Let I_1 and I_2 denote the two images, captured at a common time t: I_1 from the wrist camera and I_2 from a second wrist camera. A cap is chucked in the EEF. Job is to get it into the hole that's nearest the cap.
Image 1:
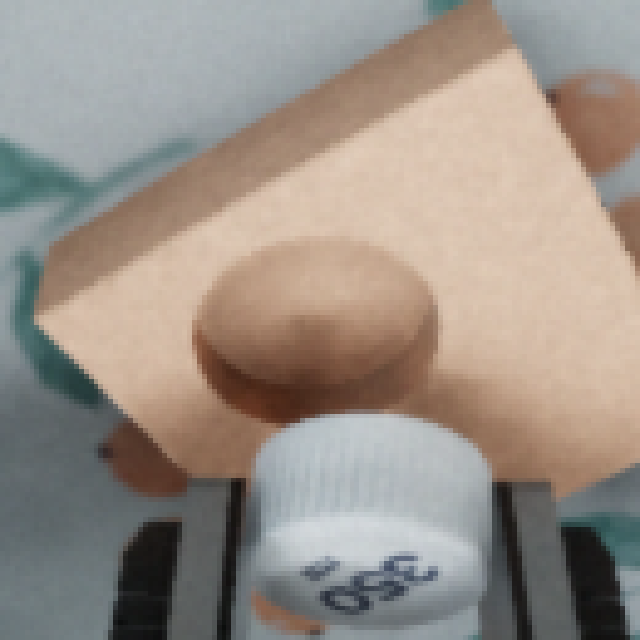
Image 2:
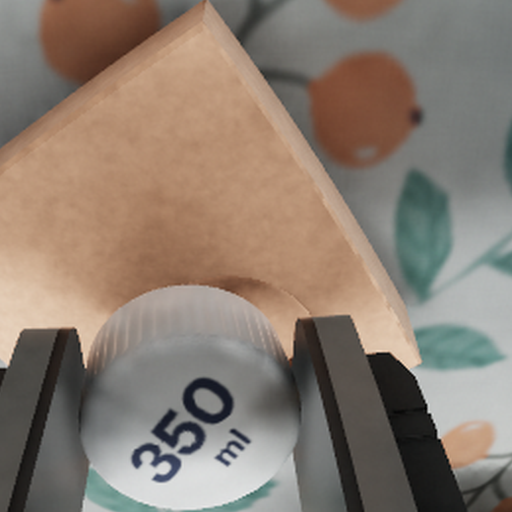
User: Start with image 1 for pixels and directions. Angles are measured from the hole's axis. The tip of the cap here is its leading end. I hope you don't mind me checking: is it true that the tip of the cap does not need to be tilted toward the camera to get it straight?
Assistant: Yes
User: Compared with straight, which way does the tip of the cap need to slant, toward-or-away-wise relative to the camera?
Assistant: Away from the camera
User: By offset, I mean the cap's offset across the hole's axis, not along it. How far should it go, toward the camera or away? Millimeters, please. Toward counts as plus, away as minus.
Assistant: +10.2 mm
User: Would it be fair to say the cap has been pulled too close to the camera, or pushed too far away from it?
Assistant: pushed
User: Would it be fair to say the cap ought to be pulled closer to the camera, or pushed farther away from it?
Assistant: pulled
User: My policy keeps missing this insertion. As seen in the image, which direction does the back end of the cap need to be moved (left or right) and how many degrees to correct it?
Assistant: Right, 10 degrees
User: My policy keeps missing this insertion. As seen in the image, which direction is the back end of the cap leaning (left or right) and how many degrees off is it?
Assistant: Left, 10 degrees
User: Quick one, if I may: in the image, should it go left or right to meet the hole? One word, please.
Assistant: left
